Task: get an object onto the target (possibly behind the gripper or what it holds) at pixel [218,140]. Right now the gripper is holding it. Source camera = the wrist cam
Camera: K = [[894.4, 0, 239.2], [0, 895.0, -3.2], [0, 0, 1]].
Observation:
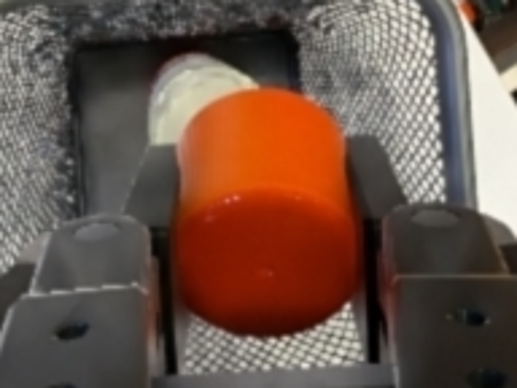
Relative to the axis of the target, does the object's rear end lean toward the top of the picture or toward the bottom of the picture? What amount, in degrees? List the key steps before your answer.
Leading end at (261, 160)
20 mm back along its center line: (265, 248)
If it were straight, that would be at (279, 183)
The difference has a component of 68.5 px toward the bottom of the picture
At about 7.36 px/mm, that's 68.5 / 7.36 = 9.3 mm
Its rear end leans asin(9.3 / 20) = 28° that way, so its leading end points toward the top of the picture
Answer: Down, 28°
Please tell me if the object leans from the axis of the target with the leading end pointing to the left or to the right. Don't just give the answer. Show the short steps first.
Leading end at (261, 160)
20 mm back along its center line: (265, 248)
If it were straight, that would be at (279, 183)
The difference has a component of 12.6 px to the left
At about 7.25 px/mm, that's 12.6 / 7.25 = 1.7 mm
Its rear end leans asin(1.7 / 20) = 5° that way, so its leading end points to the right
Answer: Right
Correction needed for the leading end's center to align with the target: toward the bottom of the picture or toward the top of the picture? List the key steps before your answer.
Leading end at (261, 160), target at (218, 140)
Gap along the axis ≈ 29.6 mm
Pushed straight on, it lands at (241, 135)
Its miss has a component of 4.2 px toward the top of the picture
Scale that way ≈ 5.27 px/mm
Offset = 4.2 / 5.27 = 0.8 mm
Answer: Down
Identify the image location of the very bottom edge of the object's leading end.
(260, 227)
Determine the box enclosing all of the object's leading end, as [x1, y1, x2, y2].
[175, 87, 347, 227]
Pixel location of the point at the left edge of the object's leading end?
(175, 156)
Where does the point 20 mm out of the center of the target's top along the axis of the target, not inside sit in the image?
(227, 156)
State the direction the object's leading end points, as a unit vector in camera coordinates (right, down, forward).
[0.00, -0.44, 0.90]
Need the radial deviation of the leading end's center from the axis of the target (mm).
4.6 mm
